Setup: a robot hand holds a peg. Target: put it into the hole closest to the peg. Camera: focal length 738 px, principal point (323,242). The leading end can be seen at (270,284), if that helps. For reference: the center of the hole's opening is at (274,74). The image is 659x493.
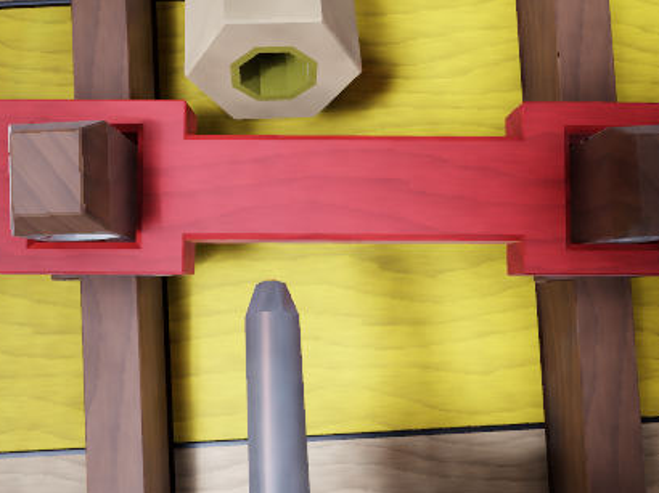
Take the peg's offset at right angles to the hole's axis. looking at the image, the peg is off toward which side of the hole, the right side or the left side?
the left side

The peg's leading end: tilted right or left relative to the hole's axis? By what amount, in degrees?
0°

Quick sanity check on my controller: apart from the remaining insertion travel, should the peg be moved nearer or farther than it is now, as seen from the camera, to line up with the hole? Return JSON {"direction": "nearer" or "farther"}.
{"direction": "farther"}

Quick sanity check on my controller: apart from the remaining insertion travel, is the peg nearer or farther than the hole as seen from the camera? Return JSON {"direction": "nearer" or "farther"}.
{"direction": "nearer"}
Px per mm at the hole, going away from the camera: 4.0
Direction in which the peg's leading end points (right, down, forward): [-0.07, -0.91, 0.41]
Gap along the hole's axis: 36 mm
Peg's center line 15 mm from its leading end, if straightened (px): (275,397)
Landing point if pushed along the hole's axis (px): (260,63)
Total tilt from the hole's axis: 0°
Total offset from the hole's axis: 4 mm
